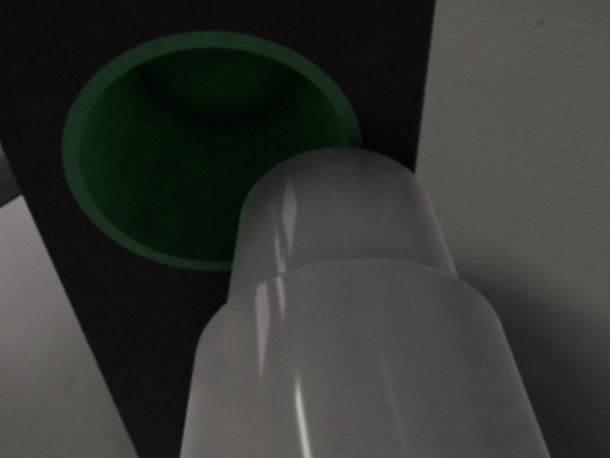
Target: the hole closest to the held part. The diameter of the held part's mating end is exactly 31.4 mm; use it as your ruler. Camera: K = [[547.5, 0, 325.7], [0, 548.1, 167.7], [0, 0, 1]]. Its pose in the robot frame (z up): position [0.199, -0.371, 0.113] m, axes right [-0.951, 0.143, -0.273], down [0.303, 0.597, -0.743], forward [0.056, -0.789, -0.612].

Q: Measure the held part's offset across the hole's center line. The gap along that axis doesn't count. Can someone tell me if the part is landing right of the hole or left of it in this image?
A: It's landing right of it.
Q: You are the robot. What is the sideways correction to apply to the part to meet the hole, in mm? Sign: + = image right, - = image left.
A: -13.9 mm
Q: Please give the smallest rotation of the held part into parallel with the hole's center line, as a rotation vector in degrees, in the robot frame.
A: [0, 0, 5]
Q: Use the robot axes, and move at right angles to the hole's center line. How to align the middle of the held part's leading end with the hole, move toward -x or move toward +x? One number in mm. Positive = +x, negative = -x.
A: +11.4
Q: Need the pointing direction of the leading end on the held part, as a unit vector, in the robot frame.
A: [-0.09, -1.00, 0.00]
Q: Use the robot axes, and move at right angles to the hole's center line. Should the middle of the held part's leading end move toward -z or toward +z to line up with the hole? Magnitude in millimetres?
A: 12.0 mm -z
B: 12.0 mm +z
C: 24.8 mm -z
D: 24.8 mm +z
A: B
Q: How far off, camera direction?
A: 9.0 mm too far from the camera.
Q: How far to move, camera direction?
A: 9.0 mm toward the camera.
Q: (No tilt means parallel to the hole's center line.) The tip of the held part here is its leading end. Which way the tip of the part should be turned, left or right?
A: It should be turned to the left.
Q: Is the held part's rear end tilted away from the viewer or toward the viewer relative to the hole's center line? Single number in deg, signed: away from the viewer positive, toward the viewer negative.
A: +1
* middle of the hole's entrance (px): (219, 169)
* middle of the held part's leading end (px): (335, 218)
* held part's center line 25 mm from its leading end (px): (353, 396)
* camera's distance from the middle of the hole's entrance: 6.9 cm
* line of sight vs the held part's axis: 44°
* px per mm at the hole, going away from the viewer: 6.5
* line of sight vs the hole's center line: 37°
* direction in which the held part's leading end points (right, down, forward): [-0.06, -0.62, 0.78]
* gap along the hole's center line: 1.9 mm
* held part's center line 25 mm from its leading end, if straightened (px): (375, 391)
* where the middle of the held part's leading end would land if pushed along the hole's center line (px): (333, 209)
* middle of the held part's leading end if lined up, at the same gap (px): (219, 178)
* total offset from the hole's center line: 16.6 mm
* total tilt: 5°
